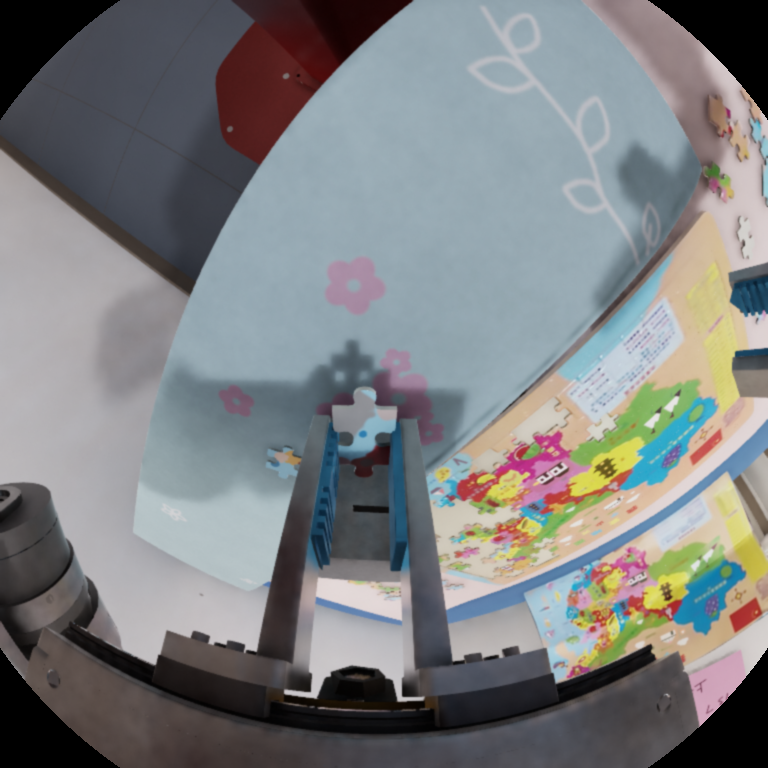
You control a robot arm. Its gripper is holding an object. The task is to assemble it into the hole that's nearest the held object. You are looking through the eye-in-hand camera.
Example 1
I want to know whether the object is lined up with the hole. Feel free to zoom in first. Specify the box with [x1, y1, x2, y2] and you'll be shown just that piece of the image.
[260, 310, 480, 530]
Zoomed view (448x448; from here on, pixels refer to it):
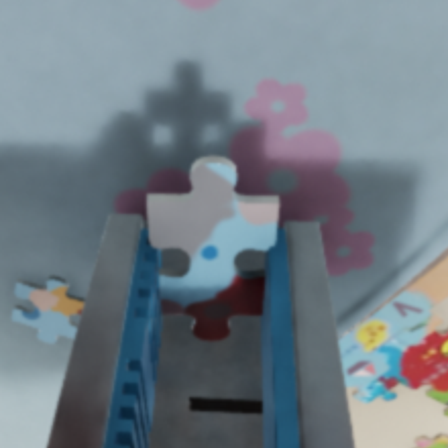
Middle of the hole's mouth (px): (240, 406)
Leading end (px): (211, 338)
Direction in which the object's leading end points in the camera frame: [-0.05, 0.83, 0.56]
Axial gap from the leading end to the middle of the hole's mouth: 22 mm
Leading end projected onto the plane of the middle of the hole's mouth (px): (211, 400)
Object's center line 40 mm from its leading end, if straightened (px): (211, 172)
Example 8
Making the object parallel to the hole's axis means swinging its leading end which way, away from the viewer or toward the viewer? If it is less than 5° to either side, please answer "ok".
ok
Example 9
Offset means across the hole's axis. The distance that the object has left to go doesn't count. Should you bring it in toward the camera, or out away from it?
In toward the camera
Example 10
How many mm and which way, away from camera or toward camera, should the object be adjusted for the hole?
1 mm toward the camera.
